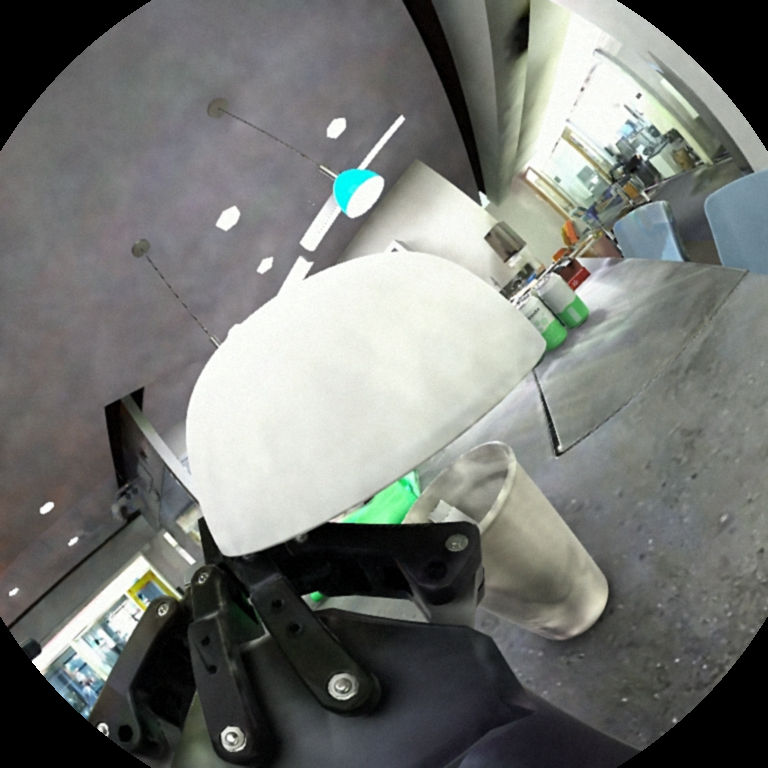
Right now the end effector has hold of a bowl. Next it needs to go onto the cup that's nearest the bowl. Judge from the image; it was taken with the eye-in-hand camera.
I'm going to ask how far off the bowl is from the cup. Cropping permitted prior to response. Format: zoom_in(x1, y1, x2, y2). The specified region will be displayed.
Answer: zoom_in(200, 220, 670, 690)
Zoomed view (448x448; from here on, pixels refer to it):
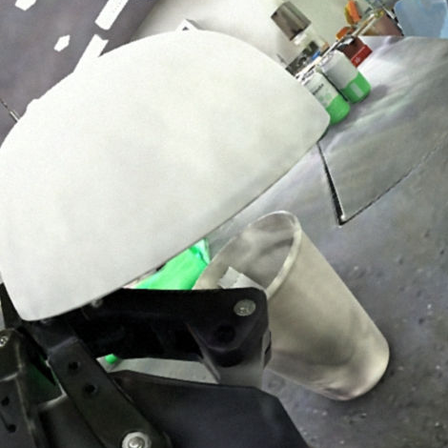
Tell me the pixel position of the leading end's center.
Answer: [172, 212]
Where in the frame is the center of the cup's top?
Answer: [236, 267]
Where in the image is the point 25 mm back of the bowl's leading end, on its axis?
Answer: [145, 170]
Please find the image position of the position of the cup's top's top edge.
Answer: [285, 210]
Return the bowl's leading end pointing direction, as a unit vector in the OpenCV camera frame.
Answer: [0.55, 0.83, -0.06]
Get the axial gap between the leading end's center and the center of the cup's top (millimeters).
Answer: 53.1
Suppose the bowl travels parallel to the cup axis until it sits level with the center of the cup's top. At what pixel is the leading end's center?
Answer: [245, 277]
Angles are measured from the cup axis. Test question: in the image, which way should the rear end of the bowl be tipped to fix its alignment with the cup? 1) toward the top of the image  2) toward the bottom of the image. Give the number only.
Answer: 2
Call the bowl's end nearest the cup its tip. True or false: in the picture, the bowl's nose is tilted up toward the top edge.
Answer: False
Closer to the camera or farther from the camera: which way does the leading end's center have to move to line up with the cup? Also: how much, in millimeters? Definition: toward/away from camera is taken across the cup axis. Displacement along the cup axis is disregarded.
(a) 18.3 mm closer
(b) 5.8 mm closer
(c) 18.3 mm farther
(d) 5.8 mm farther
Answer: c
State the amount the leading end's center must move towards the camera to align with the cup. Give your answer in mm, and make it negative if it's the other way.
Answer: -18.3
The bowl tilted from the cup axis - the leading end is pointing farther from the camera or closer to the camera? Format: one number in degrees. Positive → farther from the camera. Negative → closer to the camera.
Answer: -2
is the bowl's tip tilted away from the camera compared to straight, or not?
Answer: no
